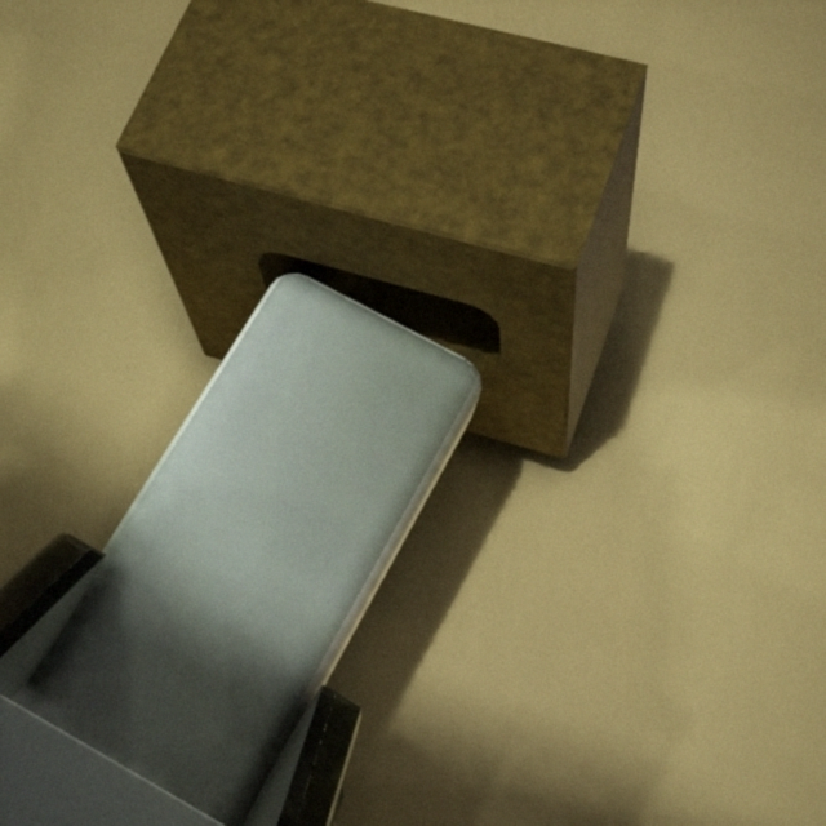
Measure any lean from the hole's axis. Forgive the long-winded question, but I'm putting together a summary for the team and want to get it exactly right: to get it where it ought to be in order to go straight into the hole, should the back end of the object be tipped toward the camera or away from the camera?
Toward
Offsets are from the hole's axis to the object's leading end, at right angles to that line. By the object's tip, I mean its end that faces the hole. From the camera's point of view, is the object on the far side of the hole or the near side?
The far side
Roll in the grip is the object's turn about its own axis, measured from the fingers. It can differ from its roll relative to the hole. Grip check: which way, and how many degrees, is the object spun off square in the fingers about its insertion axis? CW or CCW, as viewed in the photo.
CCW 9°
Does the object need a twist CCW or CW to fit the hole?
It needs an 11° twist CCW.
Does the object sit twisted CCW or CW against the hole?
It sits twisted 11° CW.
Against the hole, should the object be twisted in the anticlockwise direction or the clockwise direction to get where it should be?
anticlockwise
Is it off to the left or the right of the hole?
right
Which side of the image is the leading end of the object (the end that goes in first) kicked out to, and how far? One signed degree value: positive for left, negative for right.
-8°
